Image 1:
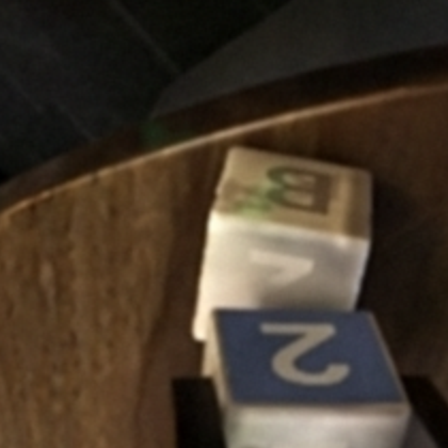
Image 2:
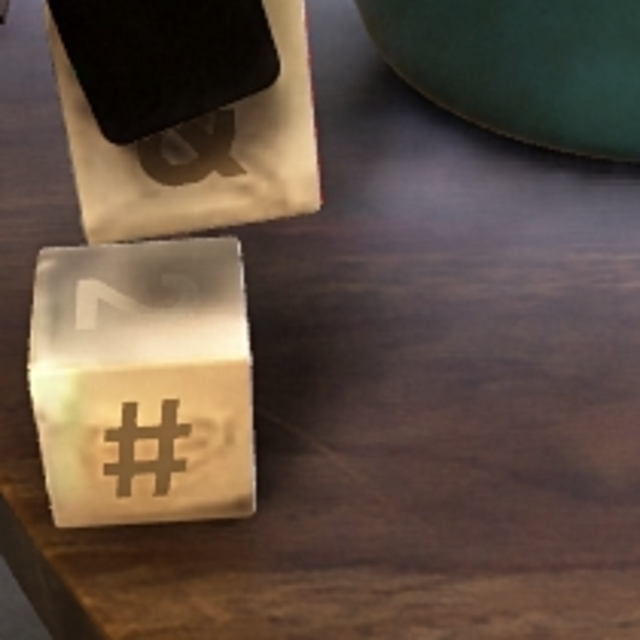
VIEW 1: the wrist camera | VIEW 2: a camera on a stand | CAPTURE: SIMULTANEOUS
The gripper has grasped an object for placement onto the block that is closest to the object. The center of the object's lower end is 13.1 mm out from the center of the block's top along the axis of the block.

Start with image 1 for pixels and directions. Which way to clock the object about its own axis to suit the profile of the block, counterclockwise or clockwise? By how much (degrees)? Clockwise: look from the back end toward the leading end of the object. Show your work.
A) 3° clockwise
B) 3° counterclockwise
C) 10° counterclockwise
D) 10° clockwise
Across its leading end, its midline runs from [201, 374] to [359, 376]
Matched to the block, that would run from [201, 371] to [358, 379]
So it's rolled about 3° counterclockwise
=> A

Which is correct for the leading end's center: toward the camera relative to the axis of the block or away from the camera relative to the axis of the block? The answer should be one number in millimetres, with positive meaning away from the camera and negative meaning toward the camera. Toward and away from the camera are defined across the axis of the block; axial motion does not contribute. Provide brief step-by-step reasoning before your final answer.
Image 1: leading end at [281, 375], block at [277, 292]
Image 2: leading end at [197, 195], block at [137, 298]
Let g be the gap along the axis, d the offset away from image 1's camera, and s the offset to the right in image 1
s ≈ 3.0 mm
In image 1 it looks 14.8 mm out along the axis: 0.55 g + 0.83 d - 0.01 s = 14.8
In image 2 it looks 12.5 mm out along the axis: 0.82 g - 0.01 d + 0.57 s = 12.5
Solving: g = 13.3 mm, d = 9.1 mm
=> +9.1
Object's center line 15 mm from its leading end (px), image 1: [294, 426]
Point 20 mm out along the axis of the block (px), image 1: [267, 356]
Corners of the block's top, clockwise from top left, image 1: [210, 211], [370, 240], [338, 368], [191, 340]
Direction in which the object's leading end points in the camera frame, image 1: [0.00, -0.46, 0.89]
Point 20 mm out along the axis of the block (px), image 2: [124, 166]
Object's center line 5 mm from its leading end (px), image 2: [192, 158]
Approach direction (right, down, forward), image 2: [0.06, 0.69, 0.72]
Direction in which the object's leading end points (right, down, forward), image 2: [0.14, 0.83, 0.54]
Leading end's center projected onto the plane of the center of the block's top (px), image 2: [202, 279]
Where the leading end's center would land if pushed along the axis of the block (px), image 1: [287, 334]

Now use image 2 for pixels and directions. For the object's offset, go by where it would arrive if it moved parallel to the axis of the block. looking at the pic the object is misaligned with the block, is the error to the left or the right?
to the right

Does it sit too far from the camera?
Yes.

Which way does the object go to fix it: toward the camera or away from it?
Toward the camera, 3.2 mm.
